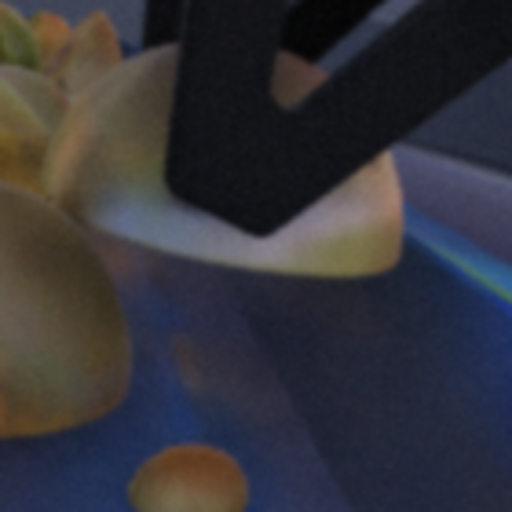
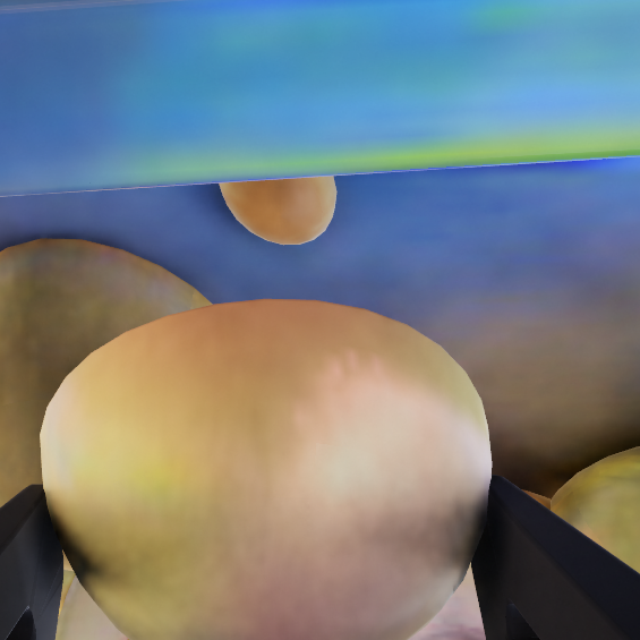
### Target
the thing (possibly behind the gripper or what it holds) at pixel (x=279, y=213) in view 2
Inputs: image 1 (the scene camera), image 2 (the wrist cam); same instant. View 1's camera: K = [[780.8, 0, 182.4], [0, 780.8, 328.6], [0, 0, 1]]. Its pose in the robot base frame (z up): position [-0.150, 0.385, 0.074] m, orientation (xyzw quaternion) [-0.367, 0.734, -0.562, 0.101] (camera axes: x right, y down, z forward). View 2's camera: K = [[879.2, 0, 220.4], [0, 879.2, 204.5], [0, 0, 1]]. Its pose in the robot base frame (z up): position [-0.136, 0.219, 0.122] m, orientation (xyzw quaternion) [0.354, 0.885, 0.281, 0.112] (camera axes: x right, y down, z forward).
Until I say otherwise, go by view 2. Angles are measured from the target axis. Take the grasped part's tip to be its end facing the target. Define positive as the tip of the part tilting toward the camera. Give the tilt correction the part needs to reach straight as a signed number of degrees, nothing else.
-4
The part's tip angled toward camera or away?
toward
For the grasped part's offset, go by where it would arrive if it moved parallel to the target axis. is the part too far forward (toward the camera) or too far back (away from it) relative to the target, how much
too far back, 8.1 mm
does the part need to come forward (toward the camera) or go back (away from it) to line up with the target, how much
forward, 8.1 mm
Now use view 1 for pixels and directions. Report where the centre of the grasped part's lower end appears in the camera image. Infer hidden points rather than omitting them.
(218, 216)
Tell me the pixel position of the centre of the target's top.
(202, 454)
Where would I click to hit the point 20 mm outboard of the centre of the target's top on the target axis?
(235, 350)
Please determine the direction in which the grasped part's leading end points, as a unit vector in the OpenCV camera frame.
[-0.19, 0.91, 0.36]
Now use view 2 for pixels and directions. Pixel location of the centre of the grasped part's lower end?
(265, 452)
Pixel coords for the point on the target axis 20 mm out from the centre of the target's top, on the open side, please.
(287, 297)
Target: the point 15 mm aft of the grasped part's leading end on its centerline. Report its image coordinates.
(270, 565)
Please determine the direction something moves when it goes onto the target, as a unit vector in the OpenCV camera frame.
[0.00, -0.58, 0.82]
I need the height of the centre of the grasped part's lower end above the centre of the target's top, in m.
0.0400
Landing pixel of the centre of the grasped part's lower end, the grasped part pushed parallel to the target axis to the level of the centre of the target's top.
(255, 255)
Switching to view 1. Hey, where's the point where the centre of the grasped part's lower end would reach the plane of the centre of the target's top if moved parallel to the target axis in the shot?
(154, 434)
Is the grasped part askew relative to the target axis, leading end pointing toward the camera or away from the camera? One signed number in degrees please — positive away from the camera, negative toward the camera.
1
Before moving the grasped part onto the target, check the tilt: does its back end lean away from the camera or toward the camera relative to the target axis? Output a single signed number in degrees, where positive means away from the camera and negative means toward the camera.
-1
